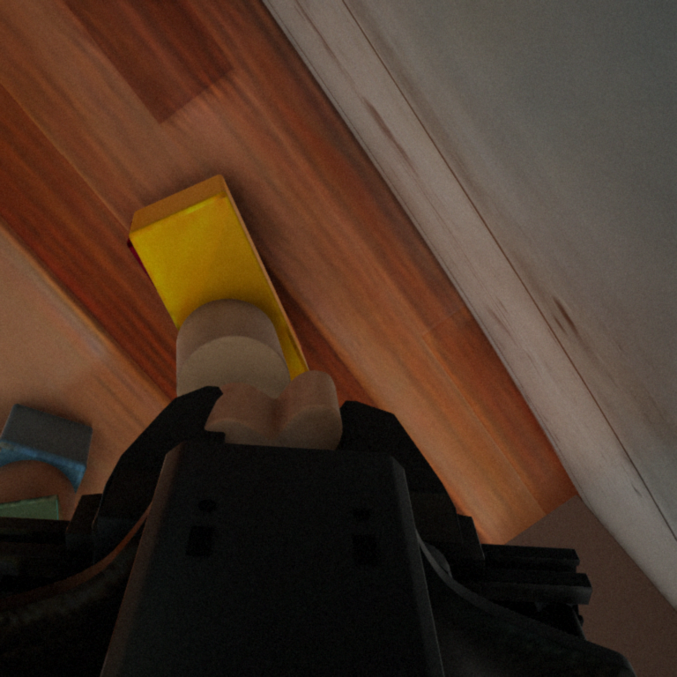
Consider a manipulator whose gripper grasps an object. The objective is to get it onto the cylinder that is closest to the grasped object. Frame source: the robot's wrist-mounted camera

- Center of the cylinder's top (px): [234, 389]
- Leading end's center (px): [282, 434]
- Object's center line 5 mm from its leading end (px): [282, 441]
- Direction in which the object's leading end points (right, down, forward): [-0.05, -0.21, 0.98]
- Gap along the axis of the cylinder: 30.6 mm
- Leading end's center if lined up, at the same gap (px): [244, 448]
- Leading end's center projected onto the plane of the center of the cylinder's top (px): [267, 376]
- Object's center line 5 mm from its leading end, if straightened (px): [285, 445]

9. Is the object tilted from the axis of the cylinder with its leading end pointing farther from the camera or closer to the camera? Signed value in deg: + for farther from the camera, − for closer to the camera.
10

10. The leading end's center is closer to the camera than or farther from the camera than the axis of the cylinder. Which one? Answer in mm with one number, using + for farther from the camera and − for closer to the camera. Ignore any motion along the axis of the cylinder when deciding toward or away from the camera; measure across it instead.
-1.3

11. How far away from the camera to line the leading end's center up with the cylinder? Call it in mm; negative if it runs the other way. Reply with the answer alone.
1.3

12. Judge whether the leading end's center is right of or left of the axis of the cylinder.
Right

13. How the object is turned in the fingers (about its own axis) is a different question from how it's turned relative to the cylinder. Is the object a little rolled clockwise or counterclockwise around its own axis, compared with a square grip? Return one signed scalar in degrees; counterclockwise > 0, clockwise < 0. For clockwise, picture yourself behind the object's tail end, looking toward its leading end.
14
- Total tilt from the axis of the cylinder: 12°
